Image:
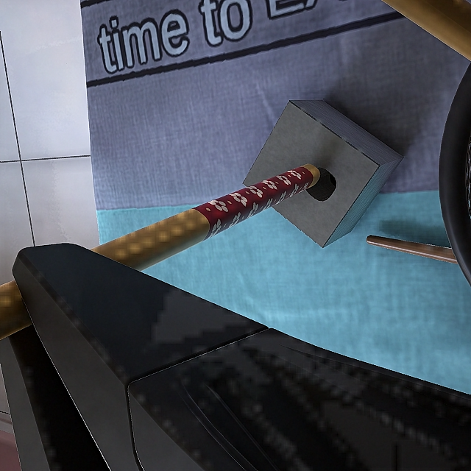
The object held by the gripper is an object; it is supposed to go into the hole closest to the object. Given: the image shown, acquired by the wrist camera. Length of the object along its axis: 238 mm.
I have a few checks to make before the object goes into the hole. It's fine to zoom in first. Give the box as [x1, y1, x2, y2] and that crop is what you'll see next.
[280, 130, 380, 230]
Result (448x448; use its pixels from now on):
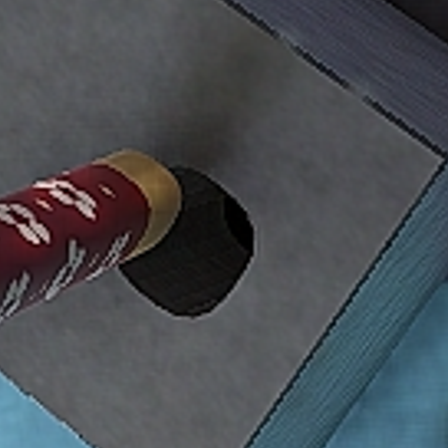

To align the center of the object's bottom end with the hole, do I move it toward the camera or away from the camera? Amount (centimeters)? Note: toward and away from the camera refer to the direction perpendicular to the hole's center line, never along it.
toward, 0.12 cm

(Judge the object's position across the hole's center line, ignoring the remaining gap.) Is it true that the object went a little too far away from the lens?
Yes

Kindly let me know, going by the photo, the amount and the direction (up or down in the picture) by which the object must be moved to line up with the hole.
Down, 4.5 mm

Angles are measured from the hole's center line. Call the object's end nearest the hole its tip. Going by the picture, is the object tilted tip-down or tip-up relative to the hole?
tip-up

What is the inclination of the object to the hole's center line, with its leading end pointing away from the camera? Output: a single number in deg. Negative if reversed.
4.1

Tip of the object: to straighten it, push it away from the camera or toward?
Toward
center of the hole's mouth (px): (182, 242)
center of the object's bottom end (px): (138, 198)
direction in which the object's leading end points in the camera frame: [0.44, -0.24, 0.86]

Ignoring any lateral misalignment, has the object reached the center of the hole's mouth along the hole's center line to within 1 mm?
no
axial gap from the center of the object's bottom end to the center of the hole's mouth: 0.32 cm
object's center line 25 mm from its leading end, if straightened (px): (0, 237)
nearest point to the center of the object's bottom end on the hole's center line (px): (167, 247)
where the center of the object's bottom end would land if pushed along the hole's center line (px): (153, 193)
